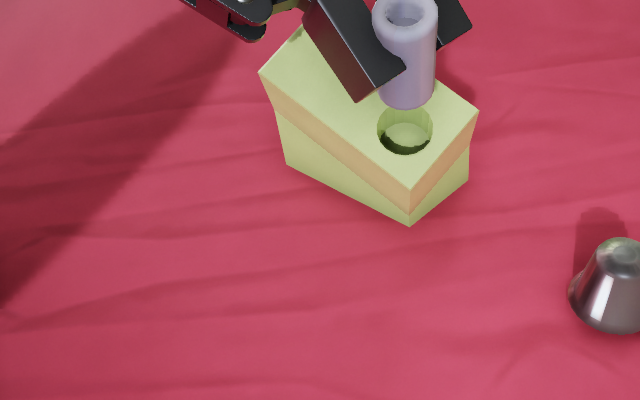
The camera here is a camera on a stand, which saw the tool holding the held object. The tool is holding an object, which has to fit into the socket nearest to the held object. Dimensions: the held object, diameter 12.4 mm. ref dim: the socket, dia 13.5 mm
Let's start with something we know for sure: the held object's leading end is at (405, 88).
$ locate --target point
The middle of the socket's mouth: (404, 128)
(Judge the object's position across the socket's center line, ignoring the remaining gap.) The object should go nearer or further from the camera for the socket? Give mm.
Nearer, 3 mm.
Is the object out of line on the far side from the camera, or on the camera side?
On the far side from the camera, 3 mm.
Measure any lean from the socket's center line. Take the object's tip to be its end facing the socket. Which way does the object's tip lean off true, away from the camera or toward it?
Toward
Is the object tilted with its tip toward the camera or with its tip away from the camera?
It's tilted 11° with its tip toward the camera.
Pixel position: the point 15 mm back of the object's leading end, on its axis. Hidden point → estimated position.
(404, 44)
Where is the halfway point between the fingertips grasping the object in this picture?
(411, 69)
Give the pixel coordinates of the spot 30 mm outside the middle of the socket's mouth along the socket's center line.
(406, 74)
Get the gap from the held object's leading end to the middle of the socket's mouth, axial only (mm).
16
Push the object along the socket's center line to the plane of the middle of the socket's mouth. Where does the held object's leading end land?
(404, 116)
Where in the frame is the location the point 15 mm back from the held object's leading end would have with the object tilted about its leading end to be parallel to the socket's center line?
(406, 56)
